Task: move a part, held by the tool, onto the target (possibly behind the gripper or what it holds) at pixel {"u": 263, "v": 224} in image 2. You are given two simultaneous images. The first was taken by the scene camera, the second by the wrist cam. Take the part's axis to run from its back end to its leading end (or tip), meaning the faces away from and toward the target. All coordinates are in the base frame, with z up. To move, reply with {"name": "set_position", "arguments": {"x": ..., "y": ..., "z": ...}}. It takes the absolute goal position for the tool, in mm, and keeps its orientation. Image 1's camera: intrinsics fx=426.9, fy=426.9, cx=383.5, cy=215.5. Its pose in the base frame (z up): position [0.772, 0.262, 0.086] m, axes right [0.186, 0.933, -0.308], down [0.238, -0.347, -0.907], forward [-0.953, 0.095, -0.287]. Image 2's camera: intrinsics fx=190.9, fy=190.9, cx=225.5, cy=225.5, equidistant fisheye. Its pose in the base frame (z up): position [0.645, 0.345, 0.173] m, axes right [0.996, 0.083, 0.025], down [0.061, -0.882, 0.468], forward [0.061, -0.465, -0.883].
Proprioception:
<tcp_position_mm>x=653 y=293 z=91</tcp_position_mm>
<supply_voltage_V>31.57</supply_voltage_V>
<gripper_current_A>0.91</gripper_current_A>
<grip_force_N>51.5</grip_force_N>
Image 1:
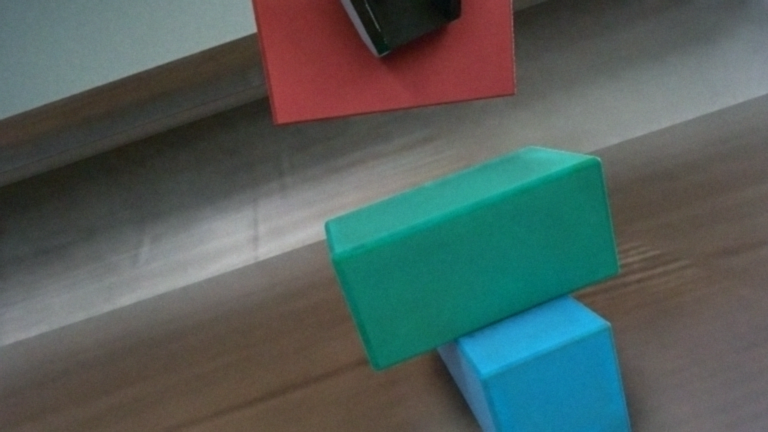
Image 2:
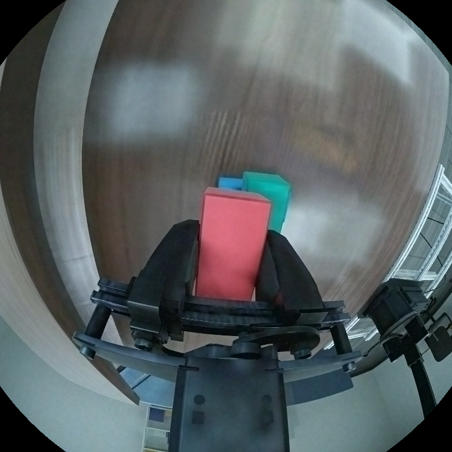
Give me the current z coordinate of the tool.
91 mm
